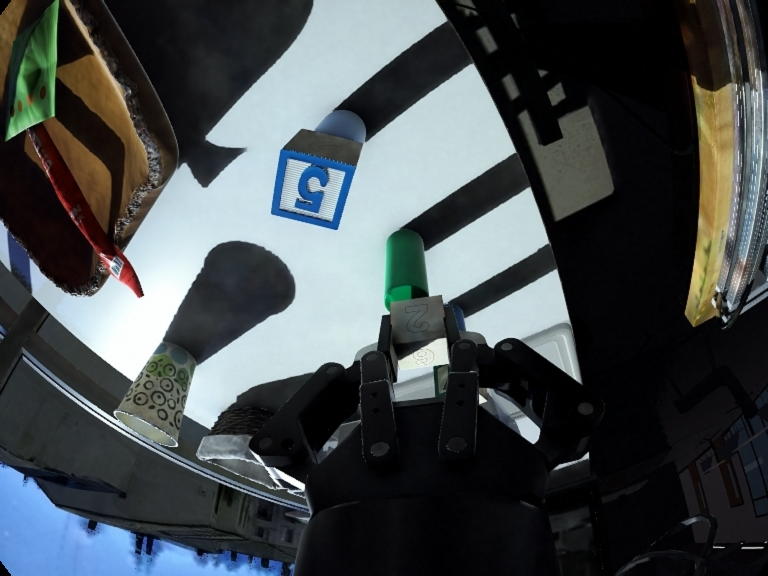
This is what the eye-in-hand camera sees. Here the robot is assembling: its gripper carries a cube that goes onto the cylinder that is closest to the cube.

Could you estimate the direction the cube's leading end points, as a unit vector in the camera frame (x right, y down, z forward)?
[-0.01, -0.73, 0.68]
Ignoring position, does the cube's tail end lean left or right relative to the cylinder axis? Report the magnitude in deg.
Right, 1.5 deg
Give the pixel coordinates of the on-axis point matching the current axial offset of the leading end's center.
[407, 310]
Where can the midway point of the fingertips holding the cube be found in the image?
[419, 323]
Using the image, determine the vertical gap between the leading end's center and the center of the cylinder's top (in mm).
7.2 mm
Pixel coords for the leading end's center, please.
[418, 312]
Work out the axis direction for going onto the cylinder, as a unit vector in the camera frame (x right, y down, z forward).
[0.03, -0.67, 0.74]
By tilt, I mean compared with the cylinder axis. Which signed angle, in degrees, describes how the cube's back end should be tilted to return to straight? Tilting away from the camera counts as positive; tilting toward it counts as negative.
-5.0°
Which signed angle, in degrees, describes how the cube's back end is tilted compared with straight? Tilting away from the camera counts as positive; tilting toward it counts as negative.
+5.0°
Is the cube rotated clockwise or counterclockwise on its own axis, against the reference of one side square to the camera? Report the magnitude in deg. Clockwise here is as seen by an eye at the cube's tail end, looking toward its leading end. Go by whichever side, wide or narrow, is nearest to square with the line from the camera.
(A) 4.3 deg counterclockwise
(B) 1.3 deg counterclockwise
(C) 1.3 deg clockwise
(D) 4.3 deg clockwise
A
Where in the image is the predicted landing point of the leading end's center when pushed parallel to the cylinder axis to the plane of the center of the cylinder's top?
[418, 304]
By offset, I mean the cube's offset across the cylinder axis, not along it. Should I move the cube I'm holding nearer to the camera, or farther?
I should move it nearer.
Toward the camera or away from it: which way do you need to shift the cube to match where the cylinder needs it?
Toward
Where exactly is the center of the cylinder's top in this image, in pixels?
[406, 302]
